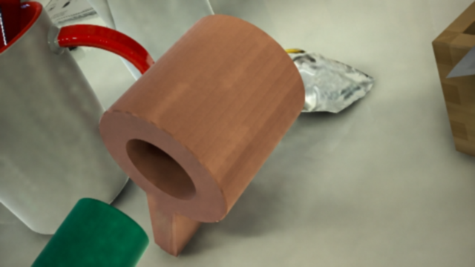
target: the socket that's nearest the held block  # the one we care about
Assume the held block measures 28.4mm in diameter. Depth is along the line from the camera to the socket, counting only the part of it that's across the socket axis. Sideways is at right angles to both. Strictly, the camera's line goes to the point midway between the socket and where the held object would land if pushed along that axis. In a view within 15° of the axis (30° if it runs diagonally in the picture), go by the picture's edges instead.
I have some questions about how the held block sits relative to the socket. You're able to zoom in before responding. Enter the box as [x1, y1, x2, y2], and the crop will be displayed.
[30, 37, 260, 267]
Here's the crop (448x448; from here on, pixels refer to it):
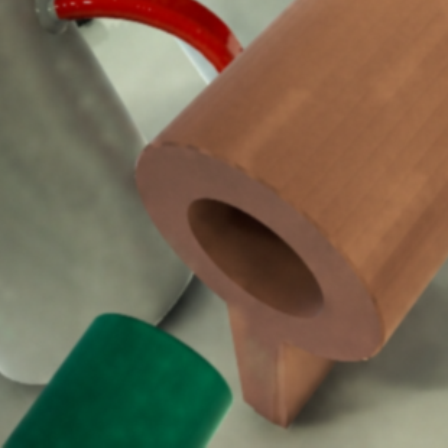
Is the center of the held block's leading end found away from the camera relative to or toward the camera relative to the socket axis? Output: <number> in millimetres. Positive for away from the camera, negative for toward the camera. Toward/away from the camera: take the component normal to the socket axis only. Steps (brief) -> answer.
Leading end at (165,359), socket at (254,260)
Gap along the axis ≈ 25.1 mm
Pushed straight in, it lands at (253,258)
Its miss has a component of 0.5 px toward the camera
Scale that way ≈ 2.01 px/mm
Offset = 0.5 / 2.01 = 0.2 mm
=> -0.2
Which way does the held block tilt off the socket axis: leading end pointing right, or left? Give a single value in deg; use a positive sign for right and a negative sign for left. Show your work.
Leading end at (165,359)
10 mm back along its center line: (133,407)
If it were straight, that would be at (127,404)
The difference has a component of 7.0 px right
At about 5.87 px/mm, that's 7.0 / 5.87 = 1.2 mm
Its tail end leans asin(1.2 / 10) = 7° that way, so its leading end points left
=> -7
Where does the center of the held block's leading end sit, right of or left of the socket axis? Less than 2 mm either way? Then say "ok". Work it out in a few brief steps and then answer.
Leading end at (165,359), socket at (254,260)
Gap along the axis ≈ 25.1 mm
Pushed straight in, it lands at (253,258)
Its miss has a component of 2.4 px left
Scale that way ≈ 5.33 px/mm
Offset = 2.4 / 5.33 = 0.5 mm
=> ok
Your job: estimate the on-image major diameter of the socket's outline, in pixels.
170 px
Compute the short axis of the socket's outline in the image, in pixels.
64 px
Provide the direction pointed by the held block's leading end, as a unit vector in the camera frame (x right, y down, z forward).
[0.43, -0.74, 0.52]
